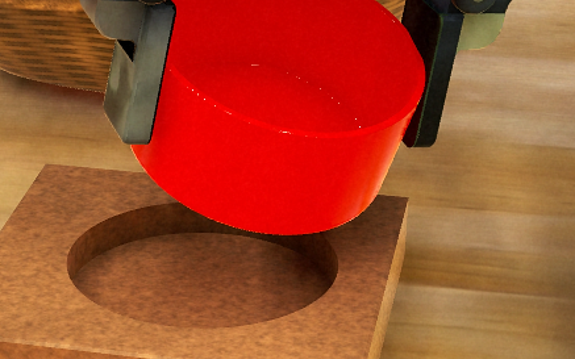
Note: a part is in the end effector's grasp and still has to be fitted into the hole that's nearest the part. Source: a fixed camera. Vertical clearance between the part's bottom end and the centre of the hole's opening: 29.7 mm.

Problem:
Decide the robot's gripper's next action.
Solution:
Swing the part's top 13 degrees left and 15 degrees farther from the camera, pivoting on its bottom. Shift the part 13 mm left and 9 mm closer to the camera. Then guide it straight in.

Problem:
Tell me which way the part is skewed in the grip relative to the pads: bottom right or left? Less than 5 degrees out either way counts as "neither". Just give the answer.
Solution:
neither

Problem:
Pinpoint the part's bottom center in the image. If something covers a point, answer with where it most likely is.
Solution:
(253, 147)

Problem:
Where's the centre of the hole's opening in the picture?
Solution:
(202, 260)

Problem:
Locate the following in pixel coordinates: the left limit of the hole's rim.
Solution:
(66, 258)

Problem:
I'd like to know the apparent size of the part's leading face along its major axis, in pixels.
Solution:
262 px

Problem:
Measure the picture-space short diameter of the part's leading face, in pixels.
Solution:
162 px

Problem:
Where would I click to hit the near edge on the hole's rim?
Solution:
(199, 328)

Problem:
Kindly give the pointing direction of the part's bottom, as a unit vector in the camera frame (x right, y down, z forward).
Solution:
[-0.19, 0.69, 0.70]

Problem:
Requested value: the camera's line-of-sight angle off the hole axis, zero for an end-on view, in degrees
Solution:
62 degrees

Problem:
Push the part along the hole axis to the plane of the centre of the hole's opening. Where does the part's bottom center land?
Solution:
(250, 246)

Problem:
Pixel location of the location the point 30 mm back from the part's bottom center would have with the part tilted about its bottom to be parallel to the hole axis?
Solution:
(256, 40)

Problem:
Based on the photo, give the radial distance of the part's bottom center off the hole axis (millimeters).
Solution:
16 mm
